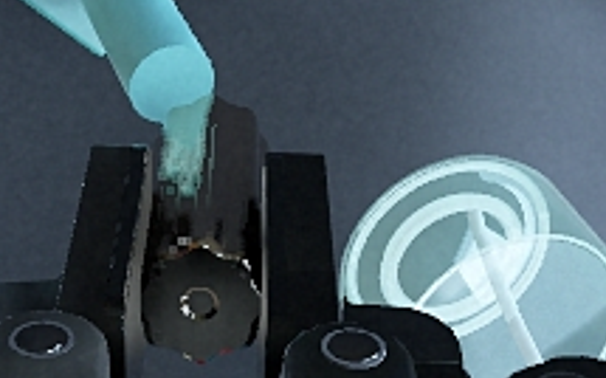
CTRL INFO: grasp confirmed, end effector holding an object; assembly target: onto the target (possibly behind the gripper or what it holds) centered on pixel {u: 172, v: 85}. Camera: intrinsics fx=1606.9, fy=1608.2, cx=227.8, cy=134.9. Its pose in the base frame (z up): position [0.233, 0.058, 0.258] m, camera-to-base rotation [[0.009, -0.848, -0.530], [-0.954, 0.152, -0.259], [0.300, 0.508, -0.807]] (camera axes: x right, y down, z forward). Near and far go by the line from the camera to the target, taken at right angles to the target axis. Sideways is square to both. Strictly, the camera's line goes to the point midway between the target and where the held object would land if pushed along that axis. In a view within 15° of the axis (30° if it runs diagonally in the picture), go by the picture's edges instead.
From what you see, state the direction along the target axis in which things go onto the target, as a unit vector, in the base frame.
[0.00, 0.00, -1.00]

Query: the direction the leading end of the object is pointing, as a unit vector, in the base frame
[-0.19, -0.31, -0.93]

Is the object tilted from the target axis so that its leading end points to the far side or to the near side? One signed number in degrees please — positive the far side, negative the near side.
18

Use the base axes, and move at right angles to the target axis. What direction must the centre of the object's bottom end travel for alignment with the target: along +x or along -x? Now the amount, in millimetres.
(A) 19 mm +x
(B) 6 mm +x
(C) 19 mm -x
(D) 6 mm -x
B

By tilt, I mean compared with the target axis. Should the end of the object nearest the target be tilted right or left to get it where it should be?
left

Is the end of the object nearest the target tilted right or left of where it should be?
right

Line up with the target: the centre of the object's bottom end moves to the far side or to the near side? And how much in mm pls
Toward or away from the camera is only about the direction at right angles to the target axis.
Near side, 6 mm

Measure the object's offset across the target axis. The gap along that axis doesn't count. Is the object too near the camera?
No
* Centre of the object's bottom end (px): (210, 149)
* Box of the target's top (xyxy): [129, 45, 214, 123]
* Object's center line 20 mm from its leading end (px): (206, 210)
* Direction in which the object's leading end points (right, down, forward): [0.02, -0.36, 0.93]

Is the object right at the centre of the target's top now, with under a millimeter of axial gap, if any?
No
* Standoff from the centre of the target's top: 8 mm
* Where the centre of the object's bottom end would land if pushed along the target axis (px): (193, 118)
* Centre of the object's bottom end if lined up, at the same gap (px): (189, 115)
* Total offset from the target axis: 6 mm
